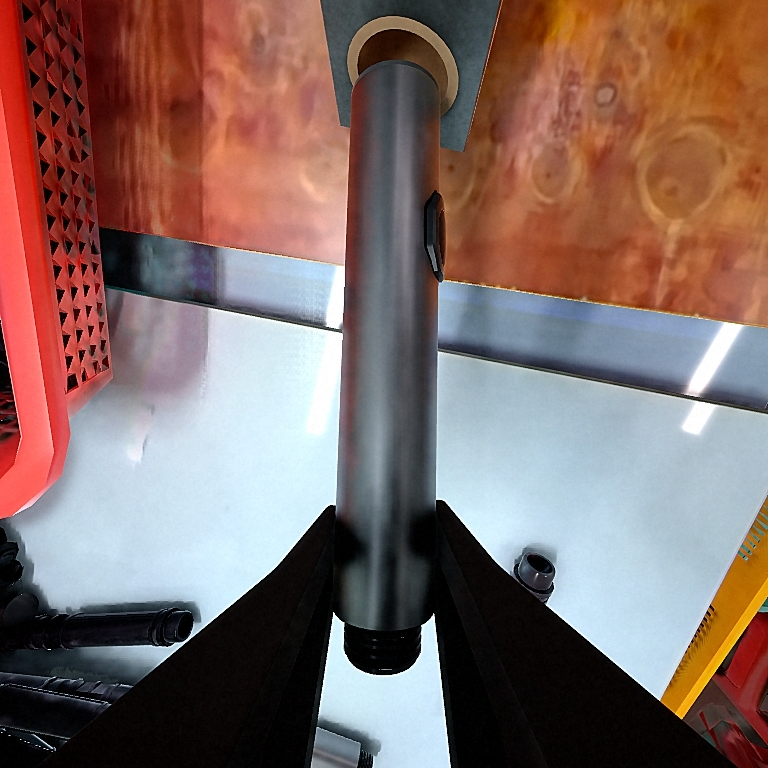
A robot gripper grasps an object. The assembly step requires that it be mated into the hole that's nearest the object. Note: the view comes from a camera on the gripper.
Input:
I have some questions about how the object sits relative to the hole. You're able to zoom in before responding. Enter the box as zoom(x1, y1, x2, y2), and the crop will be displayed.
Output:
zoom(110, 0, 570, 460)
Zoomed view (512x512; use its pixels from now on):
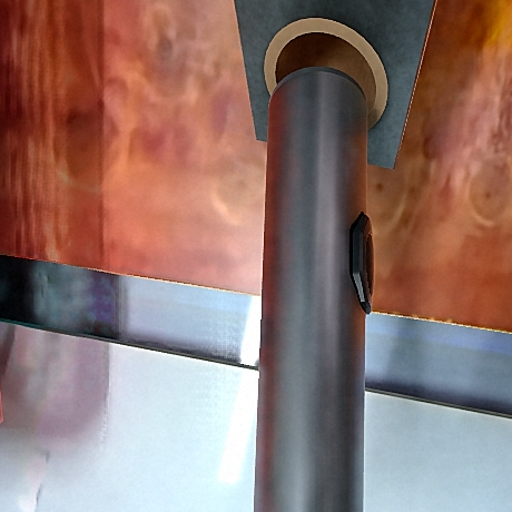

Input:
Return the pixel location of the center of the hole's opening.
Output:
(325, 87)

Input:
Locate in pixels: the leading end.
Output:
(318, 111)

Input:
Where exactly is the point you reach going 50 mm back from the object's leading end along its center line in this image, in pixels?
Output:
(313, 294)

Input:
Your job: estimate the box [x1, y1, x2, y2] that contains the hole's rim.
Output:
[275, 32, 376, 131]

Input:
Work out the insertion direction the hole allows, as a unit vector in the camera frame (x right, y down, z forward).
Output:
[0.25, -0.96, 0.15]

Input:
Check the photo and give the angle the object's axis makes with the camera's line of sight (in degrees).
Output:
48°

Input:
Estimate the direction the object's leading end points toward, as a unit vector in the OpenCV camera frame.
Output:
[0.03, -0.99, 0.11]

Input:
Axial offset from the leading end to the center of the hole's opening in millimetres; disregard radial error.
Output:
7.1 mm

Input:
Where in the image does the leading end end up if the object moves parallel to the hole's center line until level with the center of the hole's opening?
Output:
(324, 88)

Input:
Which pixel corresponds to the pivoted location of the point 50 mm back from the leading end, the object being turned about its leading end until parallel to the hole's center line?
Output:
(267, 284)

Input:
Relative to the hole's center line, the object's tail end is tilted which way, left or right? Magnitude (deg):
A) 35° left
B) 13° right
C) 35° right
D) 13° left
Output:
B

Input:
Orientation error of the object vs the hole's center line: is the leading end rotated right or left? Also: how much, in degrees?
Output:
left, 13°
